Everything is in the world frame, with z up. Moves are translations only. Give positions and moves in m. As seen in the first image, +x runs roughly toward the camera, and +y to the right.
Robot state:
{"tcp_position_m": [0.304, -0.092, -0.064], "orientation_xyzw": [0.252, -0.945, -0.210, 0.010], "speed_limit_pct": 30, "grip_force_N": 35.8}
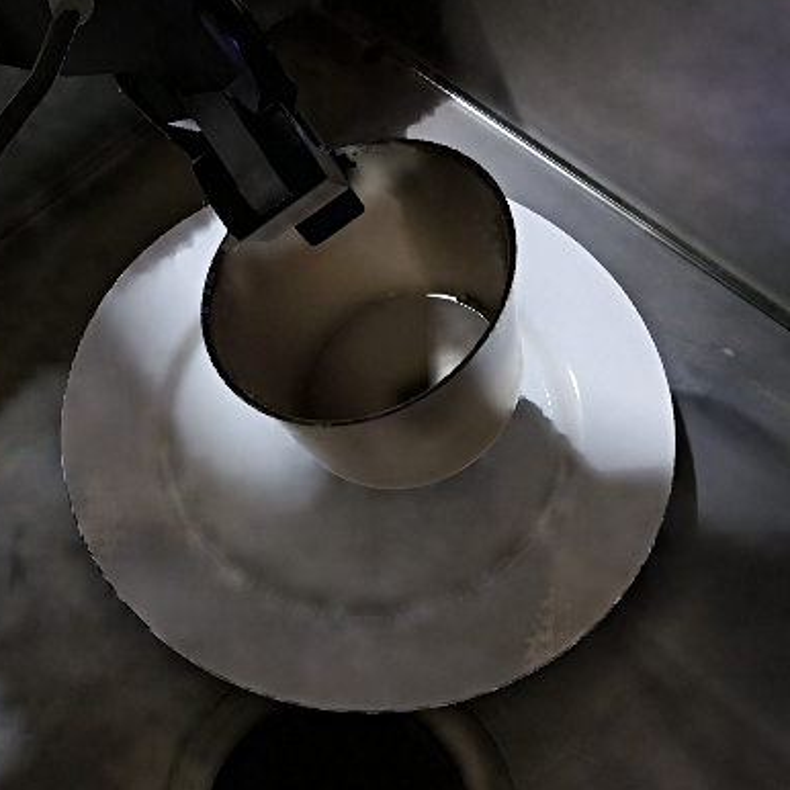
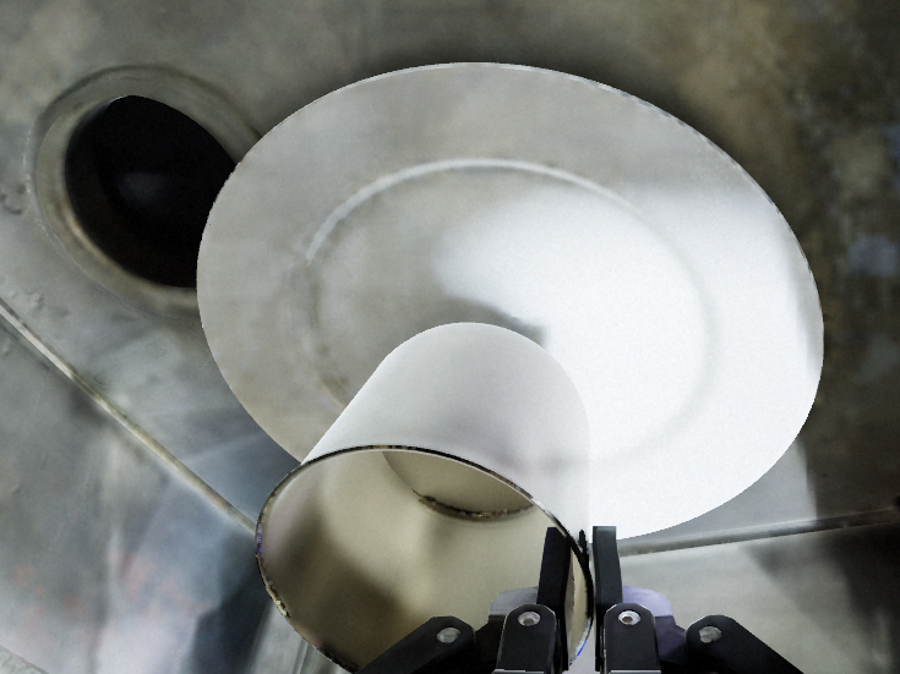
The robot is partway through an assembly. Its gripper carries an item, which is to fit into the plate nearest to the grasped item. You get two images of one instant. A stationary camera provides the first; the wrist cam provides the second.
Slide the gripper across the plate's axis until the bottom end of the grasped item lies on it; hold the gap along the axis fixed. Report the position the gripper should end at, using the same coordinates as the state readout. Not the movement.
[0.307, -0.105, -0.064]
